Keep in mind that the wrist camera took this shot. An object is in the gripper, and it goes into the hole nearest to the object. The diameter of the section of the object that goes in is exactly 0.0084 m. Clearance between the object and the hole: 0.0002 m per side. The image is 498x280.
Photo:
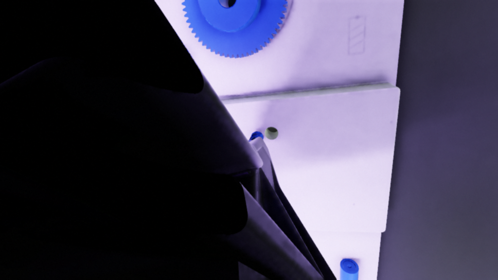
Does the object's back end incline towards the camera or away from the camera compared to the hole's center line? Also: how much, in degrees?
Unclear from this view: probably between 24 degrees towards and 27 degrees away. I'd look again from closer, or from another side.

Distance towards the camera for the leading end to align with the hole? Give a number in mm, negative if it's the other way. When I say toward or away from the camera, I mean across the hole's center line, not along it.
4.1

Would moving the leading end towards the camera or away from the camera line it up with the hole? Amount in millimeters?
towards, 4.1 mm

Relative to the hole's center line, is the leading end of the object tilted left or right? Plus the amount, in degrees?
Can't tell exactly from this view: probably between 23 degrees left and 27 degrees right. A closer look or another angle would help.

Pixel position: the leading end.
(257,136)

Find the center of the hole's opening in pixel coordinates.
(271,133)

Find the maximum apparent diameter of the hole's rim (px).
13 px

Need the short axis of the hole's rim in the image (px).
12 px

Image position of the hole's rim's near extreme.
(273,127)

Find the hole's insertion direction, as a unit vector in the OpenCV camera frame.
[0.19, -0.38, 0.90]

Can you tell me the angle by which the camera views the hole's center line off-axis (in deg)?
22 degrees

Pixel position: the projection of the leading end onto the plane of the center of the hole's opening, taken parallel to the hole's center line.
(258,134)

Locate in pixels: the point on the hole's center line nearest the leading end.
(270,135)
